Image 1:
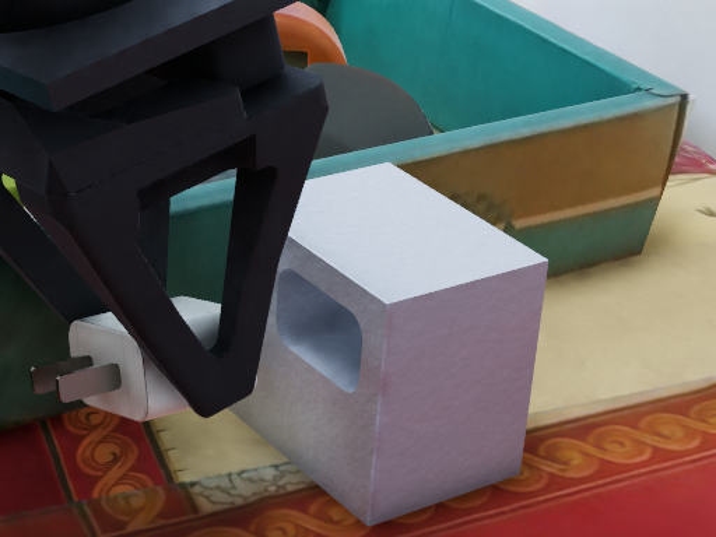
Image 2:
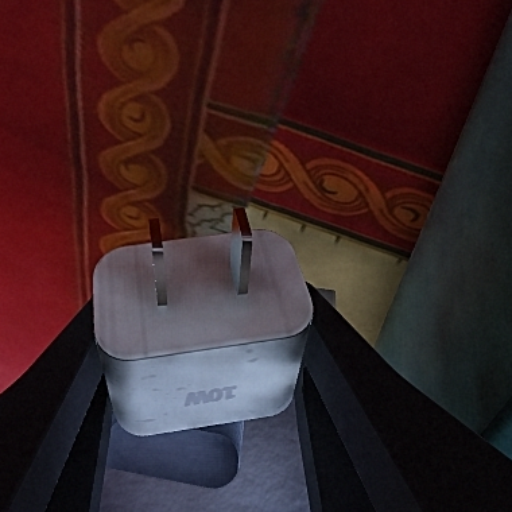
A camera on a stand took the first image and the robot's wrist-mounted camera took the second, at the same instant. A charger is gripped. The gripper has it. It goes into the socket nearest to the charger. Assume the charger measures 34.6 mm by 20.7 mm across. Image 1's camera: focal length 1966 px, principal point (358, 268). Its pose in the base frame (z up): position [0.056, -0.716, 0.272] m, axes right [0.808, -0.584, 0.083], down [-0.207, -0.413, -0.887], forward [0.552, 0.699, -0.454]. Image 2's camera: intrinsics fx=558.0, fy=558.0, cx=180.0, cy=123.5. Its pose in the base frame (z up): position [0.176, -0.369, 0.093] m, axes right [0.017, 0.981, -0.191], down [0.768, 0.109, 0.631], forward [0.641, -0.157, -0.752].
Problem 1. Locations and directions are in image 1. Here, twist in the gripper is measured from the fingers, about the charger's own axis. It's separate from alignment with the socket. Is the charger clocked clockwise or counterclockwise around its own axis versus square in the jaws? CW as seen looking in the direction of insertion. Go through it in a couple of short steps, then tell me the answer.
Across its leading end, its midline runs from (213, 300) to (222, 384)
Square in the fingers, that would run from (217, 301) to (218, 383)
So it's rolled about 9° counterclockwise
Answer: counterclockwise
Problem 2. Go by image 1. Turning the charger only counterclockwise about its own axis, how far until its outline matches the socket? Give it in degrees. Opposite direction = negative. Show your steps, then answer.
Across its leading end, its midline runs from (213, 300) to (222, 384)
Matched to the socket, that would run from (220, 304) to (215, 380)
So it's rolled about 18° counterclockwise
Answer: -18
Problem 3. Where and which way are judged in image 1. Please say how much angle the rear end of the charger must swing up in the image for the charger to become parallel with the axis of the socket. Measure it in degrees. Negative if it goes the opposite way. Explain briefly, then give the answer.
Leading end at (217, 342)
30 mm back along its center line: (107, 370)
If it were straight, that would be at (107, 372)
The difference has a component of 2.4 px up in the image
At about 4.36 px/mm, that's 2.4 / 4.36 = 0.6 mm
Its rear end leans asin(0.6 / 30) = 1° that way, so its leading end points down in the image
Answer: -1
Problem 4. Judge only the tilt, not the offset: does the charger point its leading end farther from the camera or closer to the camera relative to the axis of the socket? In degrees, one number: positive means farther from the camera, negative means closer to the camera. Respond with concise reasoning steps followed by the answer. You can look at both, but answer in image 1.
If it were straight, the charger would be seen about 61° from end-on
It's seen about 60° from end-on
Its rear end leans 61 - 60 = 1° closer to the camera, so its leading end points farther from the camera
Answer: 1
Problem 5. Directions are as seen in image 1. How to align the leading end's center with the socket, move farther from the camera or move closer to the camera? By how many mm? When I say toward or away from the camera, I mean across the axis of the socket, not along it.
7.5 mm closer
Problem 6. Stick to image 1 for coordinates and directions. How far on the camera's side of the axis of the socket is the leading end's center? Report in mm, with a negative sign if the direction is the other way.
-7.5
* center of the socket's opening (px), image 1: (317, 329)
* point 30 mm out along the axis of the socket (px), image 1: (212, 358)
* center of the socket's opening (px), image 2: (163, 423)
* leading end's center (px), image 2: (200, 373)
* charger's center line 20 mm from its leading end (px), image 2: (200, 320)
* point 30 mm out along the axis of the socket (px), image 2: (157, 357)
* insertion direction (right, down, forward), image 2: [0.02, 0.77, 0.64]
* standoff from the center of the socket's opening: 23.4 mm
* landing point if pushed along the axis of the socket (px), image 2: (199, 423)
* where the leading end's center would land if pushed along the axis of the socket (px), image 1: (298, 321)
